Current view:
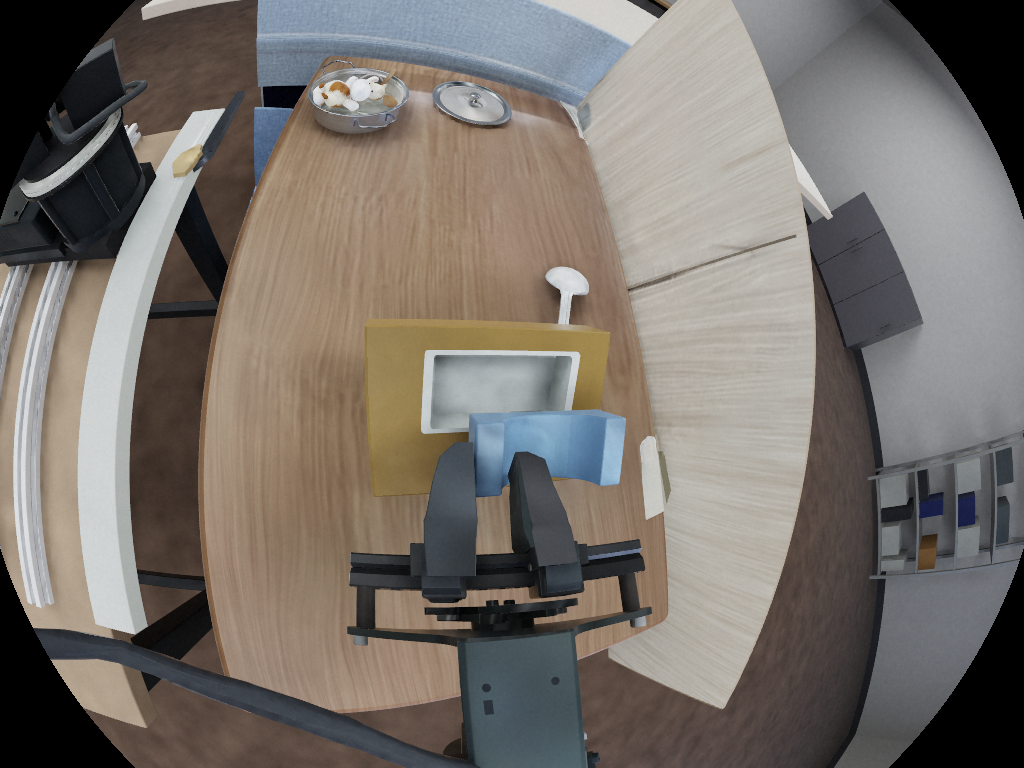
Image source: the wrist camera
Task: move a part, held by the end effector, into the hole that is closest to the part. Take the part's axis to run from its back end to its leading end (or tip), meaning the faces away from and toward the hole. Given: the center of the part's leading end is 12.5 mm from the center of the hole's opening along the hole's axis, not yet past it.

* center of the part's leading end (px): [534, 441]
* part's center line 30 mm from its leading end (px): [555, 459]
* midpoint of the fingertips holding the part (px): [491, 458]
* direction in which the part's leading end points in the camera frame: [-0.21, -0.09, 0.97]
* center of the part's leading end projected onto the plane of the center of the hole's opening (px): [525, 431]
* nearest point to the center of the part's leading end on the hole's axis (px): [512, 400]
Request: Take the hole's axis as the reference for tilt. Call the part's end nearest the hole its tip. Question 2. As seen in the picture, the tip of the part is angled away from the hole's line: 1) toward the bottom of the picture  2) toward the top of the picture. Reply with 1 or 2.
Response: 1
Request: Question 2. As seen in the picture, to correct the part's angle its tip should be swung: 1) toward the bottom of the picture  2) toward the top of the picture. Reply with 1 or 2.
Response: 2
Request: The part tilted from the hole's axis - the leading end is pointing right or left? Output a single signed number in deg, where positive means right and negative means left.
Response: 6
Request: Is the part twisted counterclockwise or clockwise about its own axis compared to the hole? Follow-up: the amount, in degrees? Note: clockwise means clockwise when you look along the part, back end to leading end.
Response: counterclockwise, 1°
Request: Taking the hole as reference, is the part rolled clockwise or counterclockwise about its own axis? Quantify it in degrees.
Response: counterclockwise, 1°
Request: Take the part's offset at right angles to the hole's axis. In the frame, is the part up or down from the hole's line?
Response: It's down from the line in the frame.
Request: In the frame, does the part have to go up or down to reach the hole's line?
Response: It has to go up in the frame.
